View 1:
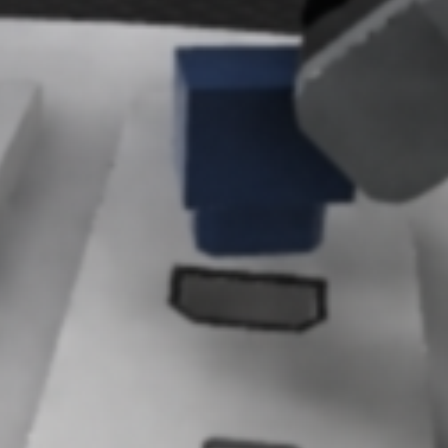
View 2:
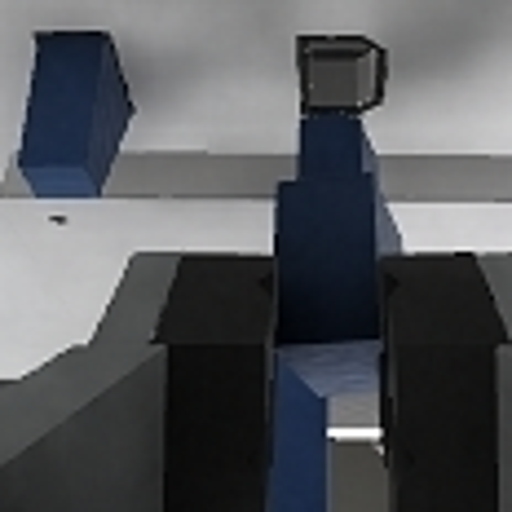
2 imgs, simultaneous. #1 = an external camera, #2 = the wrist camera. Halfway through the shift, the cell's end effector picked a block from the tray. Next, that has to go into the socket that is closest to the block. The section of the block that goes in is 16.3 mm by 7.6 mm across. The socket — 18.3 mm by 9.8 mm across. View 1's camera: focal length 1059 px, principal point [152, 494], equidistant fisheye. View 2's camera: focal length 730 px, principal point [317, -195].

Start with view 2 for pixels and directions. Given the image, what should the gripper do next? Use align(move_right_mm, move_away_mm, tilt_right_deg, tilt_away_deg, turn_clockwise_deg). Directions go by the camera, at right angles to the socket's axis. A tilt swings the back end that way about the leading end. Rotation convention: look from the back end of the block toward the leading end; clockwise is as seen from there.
align(0.3, 0.3, -1, -1, 14)
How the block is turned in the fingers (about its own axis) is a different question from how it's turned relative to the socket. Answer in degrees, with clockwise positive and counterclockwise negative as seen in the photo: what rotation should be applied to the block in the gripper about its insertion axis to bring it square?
+14°
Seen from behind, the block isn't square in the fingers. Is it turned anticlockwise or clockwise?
anticlockwise
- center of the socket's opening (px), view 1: [248, 299]
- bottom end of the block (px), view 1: [256, 238]
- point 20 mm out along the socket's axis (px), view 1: [260, 170]
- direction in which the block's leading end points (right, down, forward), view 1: [0.00, 0.66, 0.75]
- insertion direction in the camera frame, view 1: [-0.02, 0.67, 0.74]
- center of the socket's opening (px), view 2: [342, 77]
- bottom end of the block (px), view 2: [341, 142]
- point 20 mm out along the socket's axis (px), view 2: [344, 227]
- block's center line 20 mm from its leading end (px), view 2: [345, 318]
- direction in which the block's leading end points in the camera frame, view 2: [0.00, -0.64, 0.77]
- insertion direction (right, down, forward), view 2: [0.01, -0.63, 0.77]
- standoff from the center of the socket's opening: 10 mm
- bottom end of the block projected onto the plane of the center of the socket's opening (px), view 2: [340, 76]
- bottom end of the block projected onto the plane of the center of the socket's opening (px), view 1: [251, 298]
